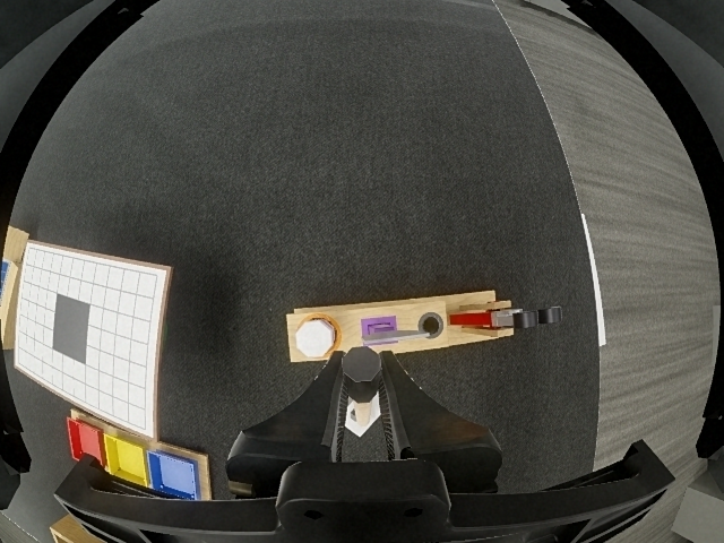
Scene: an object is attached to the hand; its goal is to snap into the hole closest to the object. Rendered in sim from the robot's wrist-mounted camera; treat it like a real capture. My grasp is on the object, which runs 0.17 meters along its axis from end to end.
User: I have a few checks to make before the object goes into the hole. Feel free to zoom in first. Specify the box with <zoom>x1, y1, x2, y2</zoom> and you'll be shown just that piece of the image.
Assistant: <zoom>290, 360, 410, 480</zoom>
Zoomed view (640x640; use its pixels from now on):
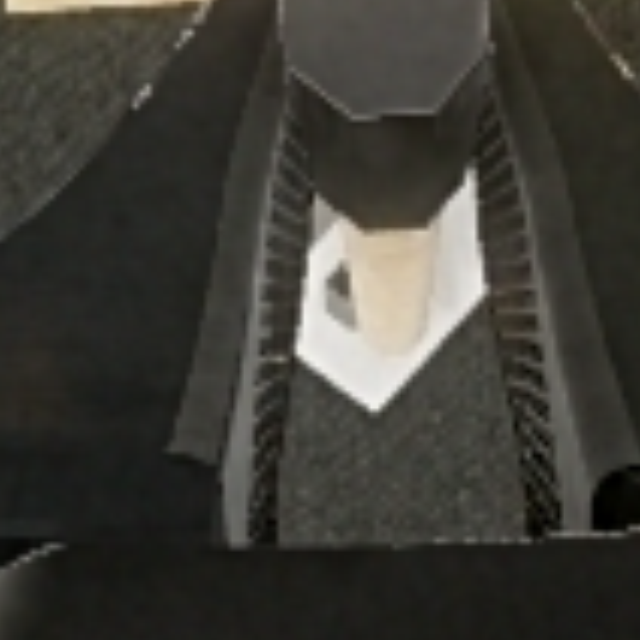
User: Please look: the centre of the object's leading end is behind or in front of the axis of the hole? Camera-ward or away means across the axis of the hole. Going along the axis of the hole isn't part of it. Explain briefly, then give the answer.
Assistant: Leading end at (393, 326), hole at (362, 293)
Gap along the axis ≈ 8.1 mm
Pushed straight in, it lands at (389, 310)
Its miss has a component of 20.5 px away from the viewer
Scale that way ≈ 5.64 px/mm
Offset = 20.5 / 5.64 = 3.6 mm
Answer: behind
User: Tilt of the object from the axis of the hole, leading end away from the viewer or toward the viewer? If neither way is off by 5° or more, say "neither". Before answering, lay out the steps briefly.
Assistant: Leading end at (393, 326)
50 mm back along its center line: (391, 283)
If it were straight, that would be at (417, 449)
The difference has a component of 153.4 px toward the viewer
At about 6.92 px/mm, that's 153.4 / 6.92 = 22.2 mm
Its back end leans asin(22.2 / 50) = 26° that way, so its leading end points away from the viewer
Answer: away
